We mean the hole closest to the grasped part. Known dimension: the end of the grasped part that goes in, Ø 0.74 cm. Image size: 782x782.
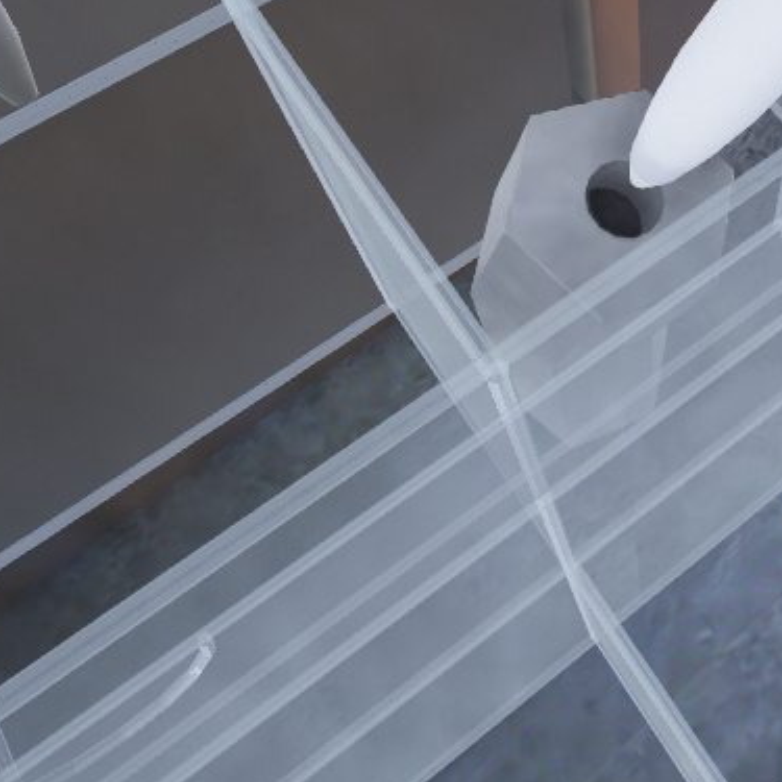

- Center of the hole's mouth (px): [625, 198]
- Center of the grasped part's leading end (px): [640, 178]
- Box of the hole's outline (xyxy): [585, 160, 663, 237]
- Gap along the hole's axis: 1.2 mm
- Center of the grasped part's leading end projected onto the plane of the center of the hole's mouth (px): [637, 181]
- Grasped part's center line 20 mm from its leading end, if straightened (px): [688, 117]

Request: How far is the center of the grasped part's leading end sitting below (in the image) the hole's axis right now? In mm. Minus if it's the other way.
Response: -2.4

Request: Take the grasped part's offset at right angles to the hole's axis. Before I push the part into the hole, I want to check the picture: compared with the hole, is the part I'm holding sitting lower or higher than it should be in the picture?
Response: higher
